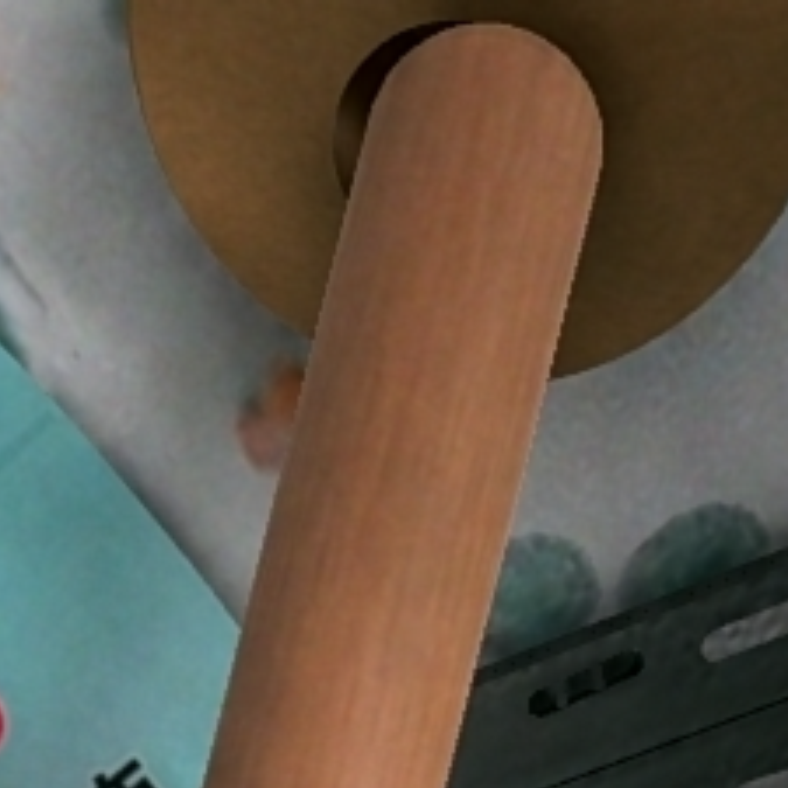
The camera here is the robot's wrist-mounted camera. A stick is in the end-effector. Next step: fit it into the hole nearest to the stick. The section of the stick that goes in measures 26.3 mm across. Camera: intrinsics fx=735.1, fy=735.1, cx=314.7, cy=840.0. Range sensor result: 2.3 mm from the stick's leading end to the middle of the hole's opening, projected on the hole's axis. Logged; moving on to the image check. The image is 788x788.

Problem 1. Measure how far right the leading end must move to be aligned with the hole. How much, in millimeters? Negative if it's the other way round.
-3.3
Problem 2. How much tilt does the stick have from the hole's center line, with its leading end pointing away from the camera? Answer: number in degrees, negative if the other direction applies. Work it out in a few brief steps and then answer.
If it were straight, the stick would be seen about 42° from end-on
It's seen about 47° from end-on
Its back end leans 47 - 42 = 5° away from the camera, so its leading end points towards the camera
Final answer: -5
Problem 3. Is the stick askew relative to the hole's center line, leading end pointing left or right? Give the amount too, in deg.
Right, 1°
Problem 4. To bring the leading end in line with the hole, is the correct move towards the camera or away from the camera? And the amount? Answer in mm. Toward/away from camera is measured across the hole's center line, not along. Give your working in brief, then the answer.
Leading end at (487, 135), hole at (450, 164)
Gap along the axis ≈ 2.3 mm
Pushed straight in, it lands at (491, 116)
Its miss has a component of 56.6 px towards the camera
Scale that way ≈ 8.86 px/mm
Offset = 56.6 / 8.86 = 6.4 mm
Final answer: Away, 6.4 mm
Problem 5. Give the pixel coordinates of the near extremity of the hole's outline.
(480, 23)
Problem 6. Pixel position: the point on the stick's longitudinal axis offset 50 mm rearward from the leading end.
(376, 577)
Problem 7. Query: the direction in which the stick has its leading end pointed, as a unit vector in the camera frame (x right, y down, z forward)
[0.24, -0.97, -0.04]
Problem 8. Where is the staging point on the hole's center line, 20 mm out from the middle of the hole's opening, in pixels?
(414, 320)
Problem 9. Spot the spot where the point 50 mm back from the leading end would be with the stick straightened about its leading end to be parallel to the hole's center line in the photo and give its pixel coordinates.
(387, 564)
